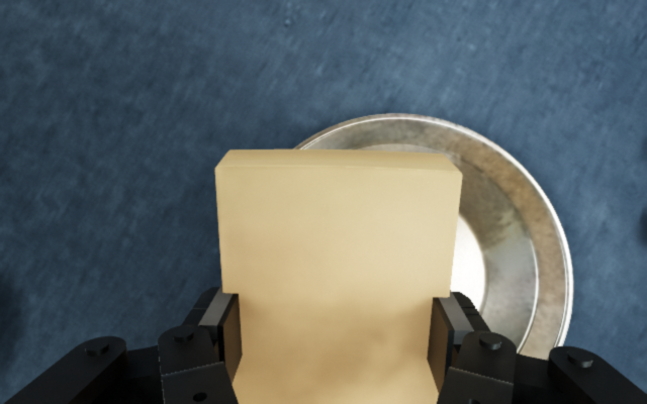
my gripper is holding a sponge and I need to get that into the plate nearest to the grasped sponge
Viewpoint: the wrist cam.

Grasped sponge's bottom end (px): (335, 290)
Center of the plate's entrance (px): (398, 283)
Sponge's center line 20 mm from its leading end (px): (334, 322)
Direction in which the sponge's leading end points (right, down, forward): [0.03, -0.31, 0.95]
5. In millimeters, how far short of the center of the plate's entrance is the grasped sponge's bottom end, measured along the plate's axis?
Can't tell exactly from nearly end-on: probably 7 to 26 mm. A look from the side would settle it.
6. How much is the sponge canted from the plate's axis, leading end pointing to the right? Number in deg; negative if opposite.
-1
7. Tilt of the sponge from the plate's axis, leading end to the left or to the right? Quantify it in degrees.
Left, 1°
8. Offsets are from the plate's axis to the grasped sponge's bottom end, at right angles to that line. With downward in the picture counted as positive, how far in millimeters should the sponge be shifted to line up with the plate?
+0.9 mm
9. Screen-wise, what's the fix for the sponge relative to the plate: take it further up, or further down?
Take it further down on the screen.
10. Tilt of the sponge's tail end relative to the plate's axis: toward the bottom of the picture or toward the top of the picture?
Down
